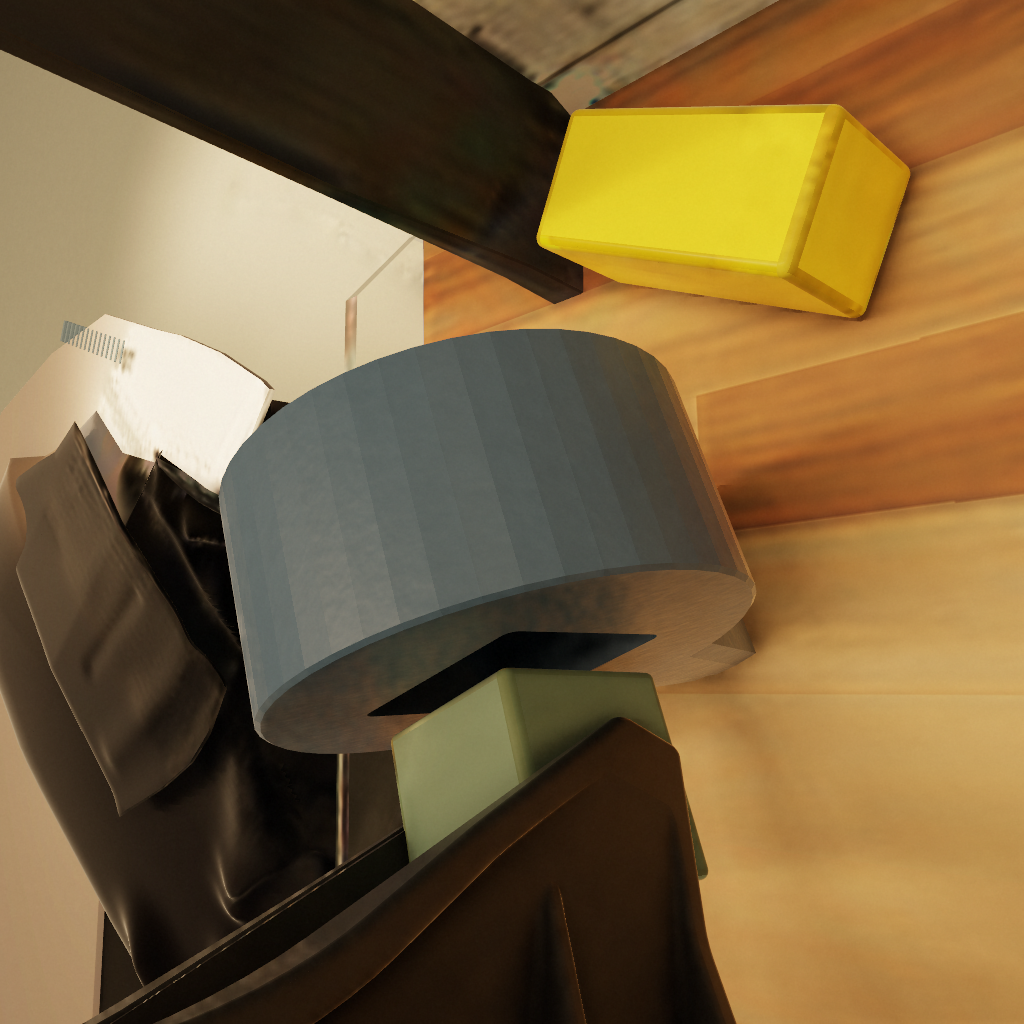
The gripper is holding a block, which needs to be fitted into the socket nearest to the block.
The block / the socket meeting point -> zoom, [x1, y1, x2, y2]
[220, 370, 810, 960]
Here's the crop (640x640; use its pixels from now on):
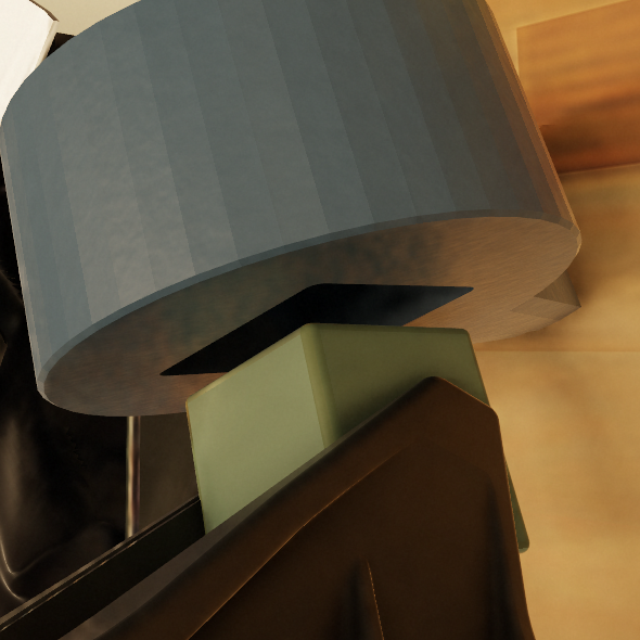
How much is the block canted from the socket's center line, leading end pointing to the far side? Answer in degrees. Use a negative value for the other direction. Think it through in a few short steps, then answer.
If it were straight, the block would be seen about 78° from end-on
It's seen about 75° from end-on
Its rear end leans 78 - 75 = 3° to the near side, so its leading end points to the far side
Answer: 3
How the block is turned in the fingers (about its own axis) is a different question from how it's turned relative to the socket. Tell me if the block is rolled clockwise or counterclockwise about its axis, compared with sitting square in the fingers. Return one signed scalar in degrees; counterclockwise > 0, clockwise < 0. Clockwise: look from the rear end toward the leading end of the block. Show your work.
Across its leading end, its midline runs from [237, 361] to [401, 361]
Square in the fingers, that would run from [241, 359] to [397, 364]
So it's rolled about 4° counterclockwise
Answer: 4
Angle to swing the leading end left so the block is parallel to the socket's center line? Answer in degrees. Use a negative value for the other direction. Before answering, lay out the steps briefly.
Leading end at [325, 361]
10 mm back along its center line: [340, 433]
If it were straight, that would be at [344, 433]
The difference has a component of 3.7 px left
At about 7.45 px/mm, that's 3.7 / 7.45 = 0.5 mm
Its rear end leans asin(0.5 / 10) = 3° that way, so its leading end points right
Answer: 3
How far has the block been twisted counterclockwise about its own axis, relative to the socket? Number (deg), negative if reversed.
5
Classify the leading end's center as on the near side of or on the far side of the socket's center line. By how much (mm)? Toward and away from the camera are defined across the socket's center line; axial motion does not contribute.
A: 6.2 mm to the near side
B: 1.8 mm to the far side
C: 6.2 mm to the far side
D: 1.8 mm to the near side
B
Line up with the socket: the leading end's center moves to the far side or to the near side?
Near side
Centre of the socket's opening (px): [318, 331]
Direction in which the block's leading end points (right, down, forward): [-0.21, -0.87, 0.44]
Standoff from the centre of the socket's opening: 3.9 mm
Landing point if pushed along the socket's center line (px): [317, 334]
